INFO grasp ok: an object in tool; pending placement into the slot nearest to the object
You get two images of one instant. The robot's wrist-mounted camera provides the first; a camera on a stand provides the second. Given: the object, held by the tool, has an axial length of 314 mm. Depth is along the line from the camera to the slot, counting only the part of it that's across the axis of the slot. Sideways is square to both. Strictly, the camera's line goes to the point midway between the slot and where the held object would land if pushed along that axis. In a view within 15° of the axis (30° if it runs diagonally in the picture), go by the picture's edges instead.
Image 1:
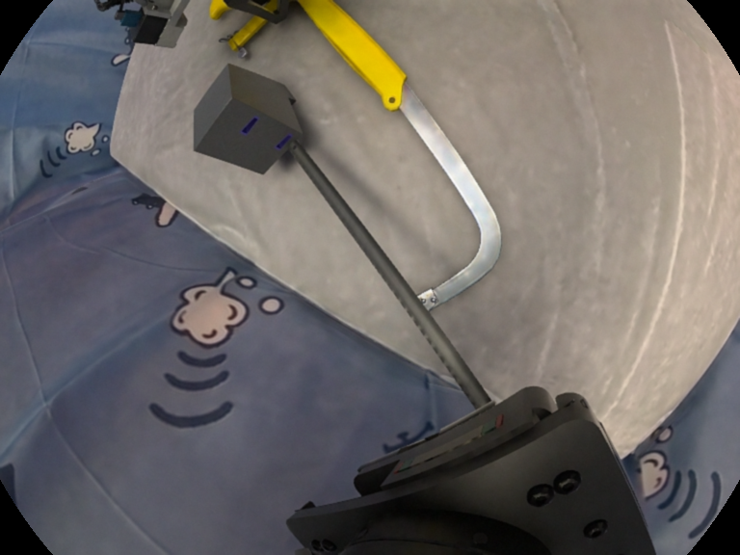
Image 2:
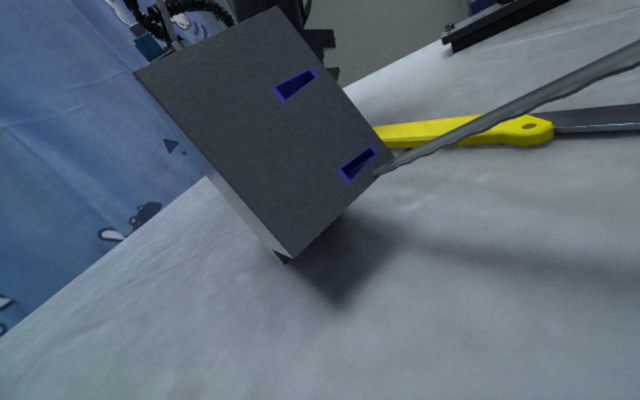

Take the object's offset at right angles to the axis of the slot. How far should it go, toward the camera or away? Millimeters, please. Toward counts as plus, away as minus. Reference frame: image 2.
+3.3 mm
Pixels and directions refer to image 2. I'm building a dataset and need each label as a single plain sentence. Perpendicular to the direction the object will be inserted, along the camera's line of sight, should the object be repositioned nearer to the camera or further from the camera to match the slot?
It should be repositioned nearer to the camera.
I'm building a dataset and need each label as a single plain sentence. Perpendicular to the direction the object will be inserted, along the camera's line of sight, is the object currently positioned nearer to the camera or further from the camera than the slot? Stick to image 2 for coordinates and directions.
It is positioned further from the camera.
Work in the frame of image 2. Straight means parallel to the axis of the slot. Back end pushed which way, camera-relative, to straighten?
Toward the camera.
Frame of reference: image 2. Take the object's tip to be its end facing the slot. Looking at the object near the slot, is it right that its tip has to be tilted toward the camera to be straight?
No
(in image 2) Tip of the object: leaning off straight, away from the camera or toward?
Toward
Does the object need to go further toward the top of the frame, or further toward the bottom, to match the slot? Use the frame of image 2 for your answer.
Further toward the top
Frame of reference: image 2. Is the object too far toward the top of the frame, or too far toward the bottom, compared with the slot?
Too far toward the bottom
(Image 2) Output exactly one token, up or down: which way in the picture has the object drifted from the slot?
down
